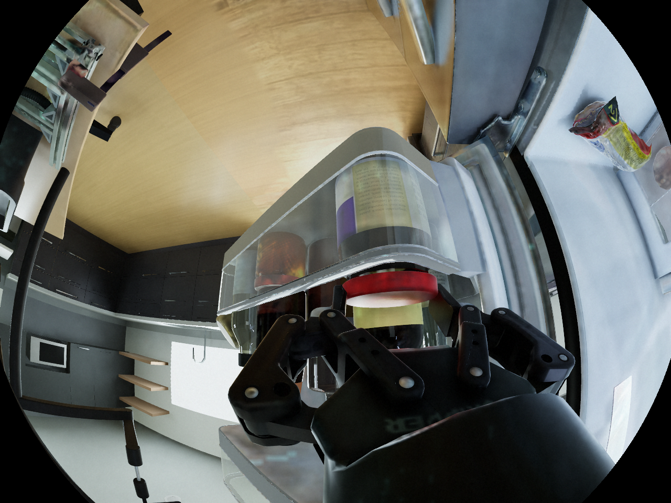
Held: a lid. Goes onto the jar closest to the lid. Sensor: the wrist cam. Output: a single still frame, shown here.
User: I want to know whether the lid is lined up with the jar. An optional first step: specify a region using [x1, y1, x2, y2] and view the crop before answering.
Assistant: [300, 210, 450, 360]
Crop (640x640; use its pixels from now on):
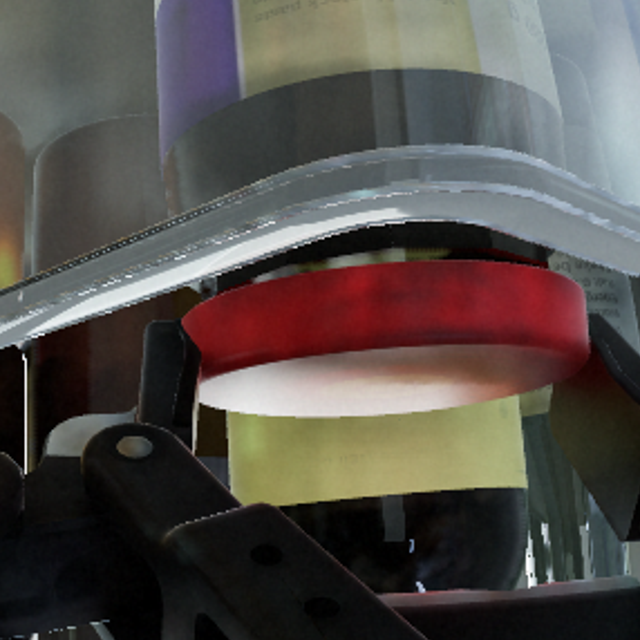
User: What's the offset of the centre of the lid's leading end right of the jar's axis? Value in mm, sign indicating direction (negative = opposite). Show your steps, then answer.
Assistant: Leading end at x=382, y=318, jar at x=379, y=305
Gap along the axis ≈ 3.1 mm
Pushed straight on, it lands at x=380, y=299
Its miss has a component of 1.6 px right
Scale that way ≈ 6.23 px/mm
Offset = 1.6 / 6.23 = 0.3 mm
So: 0.3
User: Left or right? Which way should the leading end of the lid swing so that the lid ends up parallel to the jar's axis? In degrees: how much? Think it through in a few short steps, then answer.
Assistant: Leading end at x=382, y=318
10 mm back along its center line: x=386, y=381
If it were straight, that would be at x=387, y=381
The difference has a component of 1.1 px left
At about 6.43 px/mm, that's 1.1 / 6.43 = 0.2 mm
Its back end leans asin(0.2 / 10) = 1° that way, so its leading end points right
So: Left, 1°
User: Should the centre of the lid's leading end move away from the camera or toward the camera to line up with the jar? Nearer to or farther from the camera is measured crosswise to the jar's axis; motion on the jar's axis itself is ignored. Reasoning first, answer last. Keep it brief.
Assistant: Leading end at x=382, y=318, jar at x=379, y=305
Gap along the axis ≈ 3.1 mm
Pushed straight on, it lands at x=380, y=299
Its miss has a component of 5.5 px toward the camera
Scale that way ≈ 1.55 px/mm
Offset = 5.5 / 1.55 = 3.5 mm
So: Away
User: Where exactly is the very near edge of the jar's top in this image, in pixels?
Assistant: x=374, y=252
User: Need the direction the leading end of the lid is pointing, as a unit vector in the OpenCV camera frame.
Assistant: [-0.01, -0.93, 0.37]
